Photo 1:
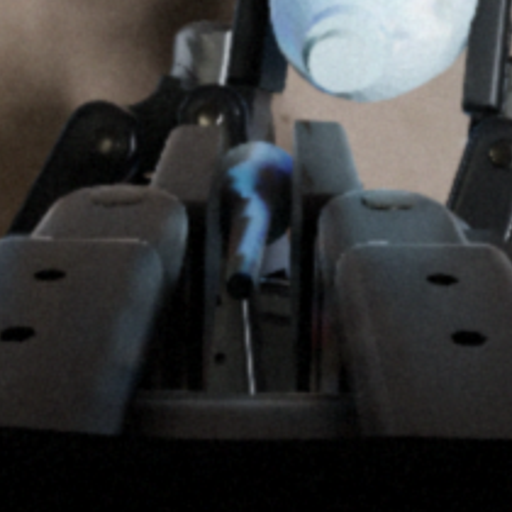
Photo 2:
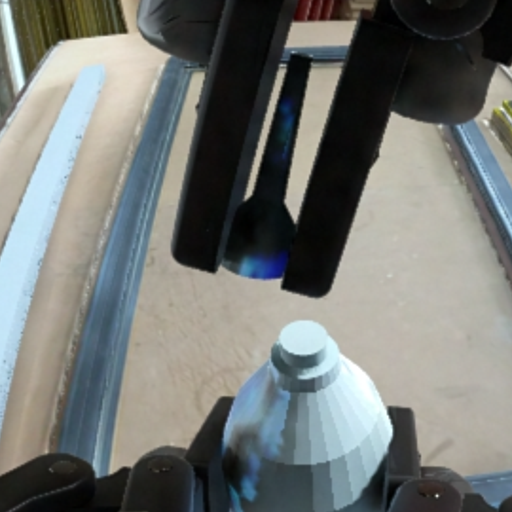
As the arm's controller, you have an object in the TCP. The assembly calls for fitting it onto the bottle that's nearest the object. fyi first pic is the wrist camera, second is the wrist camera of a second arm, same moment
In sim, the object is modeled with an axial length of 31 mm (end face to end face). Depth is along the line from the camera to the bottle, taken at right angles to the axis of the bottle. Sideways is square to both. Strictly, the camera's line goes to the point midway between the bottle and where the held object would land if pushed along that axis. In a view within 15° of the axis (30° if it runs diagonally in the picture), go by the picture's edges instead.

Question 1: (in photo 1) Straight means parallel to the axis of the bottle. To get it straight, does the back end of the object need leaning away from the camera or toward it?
Away from the camera
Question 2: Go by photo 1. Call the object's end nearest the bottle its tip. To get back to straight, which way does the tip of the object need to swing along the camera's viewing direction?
Toward the camera
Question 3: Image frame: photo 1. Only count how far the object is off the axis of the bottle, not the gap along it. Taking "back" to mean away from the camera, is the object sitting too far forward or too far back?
too far back
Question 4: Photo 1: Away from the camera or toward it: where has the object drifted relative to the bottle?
Away from it
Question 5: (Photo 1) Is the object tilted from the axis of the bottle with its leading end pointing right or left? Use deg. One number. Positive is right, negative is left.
-5
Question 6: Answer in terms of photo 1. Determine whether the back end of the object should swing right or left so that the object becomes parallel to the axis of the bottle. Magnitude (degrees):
Left, 5°
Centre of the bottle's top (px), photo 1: (337, 65)
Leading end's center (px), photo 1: (256, 190)
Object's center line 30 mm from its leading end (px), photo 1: (239, 275)
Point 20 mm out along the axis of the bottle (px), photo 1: (307, 123)
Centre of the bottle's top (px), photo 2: (303, 337)
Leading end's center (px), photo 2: (255, 257)
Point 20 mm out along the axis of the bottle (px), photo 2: (300, 252)
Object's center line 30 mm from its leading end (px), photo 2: (298, 62)
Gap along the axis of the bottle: 24.9 mm
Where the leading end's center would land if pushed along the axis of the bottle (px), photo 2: (266, 367)
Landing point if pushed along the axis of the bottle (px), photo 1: (299, 110)
